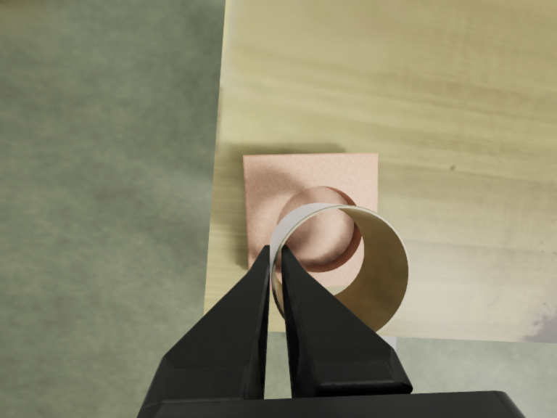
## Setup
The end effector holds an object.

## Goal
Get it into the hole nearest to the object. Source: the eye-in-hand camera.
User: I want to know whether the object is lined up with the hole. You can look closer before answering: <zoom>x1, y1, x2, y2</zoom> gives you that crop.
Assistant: <zoom>180, 120, 390, 330</zoom>
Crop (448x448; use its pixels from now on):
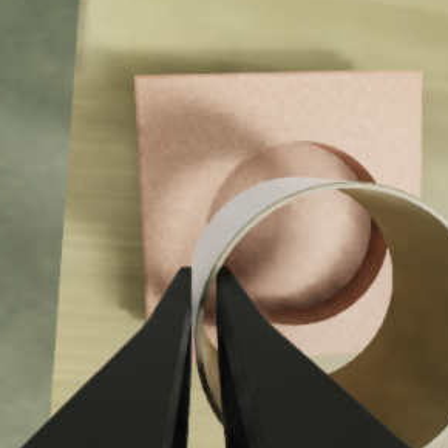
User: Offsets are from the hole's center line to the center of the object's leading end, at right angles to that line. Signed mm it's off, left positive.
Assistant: 8.3 mm
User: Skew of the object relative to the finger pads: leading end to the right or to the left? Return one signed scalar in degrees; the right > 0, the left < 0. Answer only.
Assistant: -3
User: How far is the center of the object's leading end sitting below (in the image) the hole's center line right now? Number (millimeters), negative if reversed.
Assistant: 13.5
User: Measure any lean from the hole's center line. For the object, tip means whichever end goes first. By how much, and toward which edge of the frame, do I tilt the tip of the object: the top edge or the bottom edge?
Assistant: 2° toward the top edge
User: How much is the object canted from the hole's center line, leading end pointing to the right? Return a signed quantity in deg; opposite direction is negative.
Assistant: 0
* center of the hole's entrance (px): [299, 234]
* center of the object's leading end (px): [294, 282]
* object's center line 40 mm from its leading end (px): [336, 323]
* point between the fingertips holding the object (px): [203, 282]
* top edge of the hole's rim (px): [300, 140]
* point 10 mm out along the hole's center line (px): [306, 239]
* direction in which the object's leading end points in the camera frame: [-0.08, -0.06, 1.00]
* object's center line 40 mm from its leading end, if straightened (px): [335, 327]
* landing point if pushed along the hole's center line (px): [279, 265]
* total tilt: 2°
